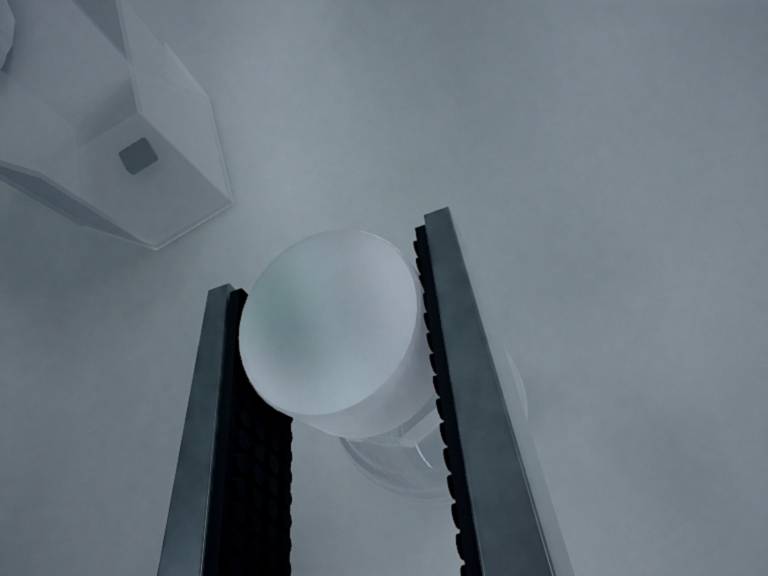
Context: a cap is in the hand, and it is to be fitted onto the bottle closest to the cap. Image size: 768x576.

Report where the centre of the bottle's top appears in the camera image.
(380,375)

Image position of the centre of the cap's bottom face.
(366,350)

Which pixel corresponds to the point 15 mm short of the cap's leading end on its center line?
(332,324)

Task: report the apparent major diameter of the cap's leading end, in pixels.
176 px

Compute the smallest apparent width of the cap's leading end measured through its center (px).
154 px

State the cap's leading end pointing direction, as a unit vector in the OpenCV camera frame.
[0.35, 0.38, 0.86]

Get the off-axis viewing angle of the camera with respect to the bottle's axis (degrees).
12°

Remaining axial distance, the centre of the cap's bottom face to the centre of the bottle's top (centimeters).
Can't tell exactly from nearly end-on: roughly 0 to 1.3 cm. A look from the side would help.

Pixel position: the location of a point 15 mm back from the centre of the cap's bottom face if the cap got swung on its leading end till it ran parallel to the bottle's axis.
(349,336)

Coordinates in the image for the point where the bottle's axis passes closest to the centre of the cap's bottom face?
(376,371)

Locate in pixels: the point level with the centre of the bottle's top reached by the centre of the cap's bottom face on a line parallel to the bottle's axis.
(371,355)

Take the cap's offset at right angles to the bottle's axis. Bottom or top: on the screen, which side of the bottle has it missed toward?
top

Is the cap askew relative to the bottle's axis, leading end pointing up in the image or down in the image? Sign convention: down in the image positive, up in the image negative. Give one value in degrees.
9

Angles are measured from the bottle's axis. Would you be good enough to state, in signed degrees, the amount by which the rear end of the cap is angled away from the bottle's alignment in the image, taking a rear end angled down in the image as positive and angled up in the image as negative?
-9°
